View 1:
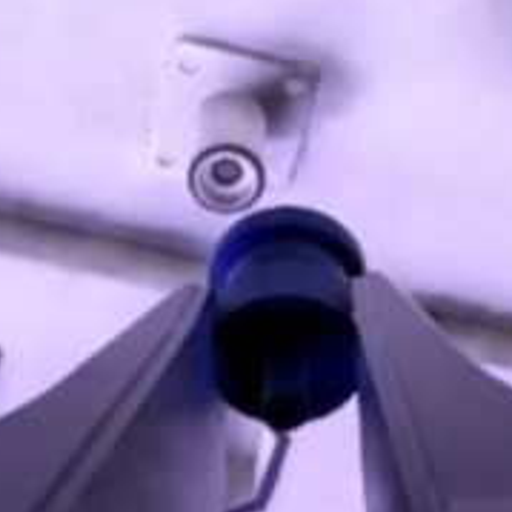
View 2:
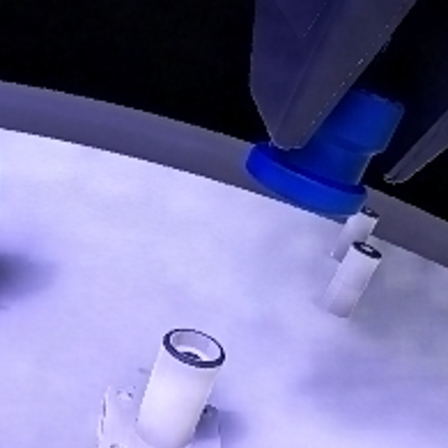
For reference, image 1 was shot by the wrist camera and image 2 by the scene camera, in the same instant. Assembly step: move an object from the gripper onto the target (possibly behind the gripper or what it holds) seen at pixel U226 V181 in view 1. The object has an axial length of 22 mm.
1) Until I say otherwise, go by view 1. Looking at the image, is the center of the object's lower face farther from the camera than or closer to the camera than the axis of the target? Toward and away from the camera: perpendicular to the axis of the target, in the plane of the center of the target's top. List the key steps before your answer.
View 1: leading end at x=287, y=272, target at x=226, y=181
View 2: leading end at x=301, y=189, target at x=195, y=345
Let g be the gap along the axis, d the offset away from view 1's camera, and s the offset to the right in view 1
s ≈ 6.3 mm
In view 1 it looks 8.1 mm out along the axis: 0.46 g + 0.89 d - 0.04 s = 8.1
In view 2 it looks 22.5 mm out along the axis: 0.86 g - 0.45 d + 0.21 s = 22.5
Solving: g = 23.2 mm, d = -2.6 mm
So: closer
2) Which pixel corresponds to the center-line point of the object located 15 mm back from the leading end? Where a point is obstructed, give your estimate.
x=288, y=367
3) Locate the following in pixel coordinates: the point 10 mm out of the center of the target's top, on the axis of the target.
x=223, y=225
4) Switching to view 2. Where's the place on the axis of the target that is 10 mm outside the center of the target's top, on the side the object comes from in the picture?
x=221, y=279
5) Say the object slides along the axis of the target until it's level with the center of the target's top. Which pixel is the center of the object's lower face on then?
x=233, y=340
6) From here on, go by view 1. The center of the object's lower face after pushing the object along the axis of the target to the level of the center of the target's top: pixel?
x=285, y=161
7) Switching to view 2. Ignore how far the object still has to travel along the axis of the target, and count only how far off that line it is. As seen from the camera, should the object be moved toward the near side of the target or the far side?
near
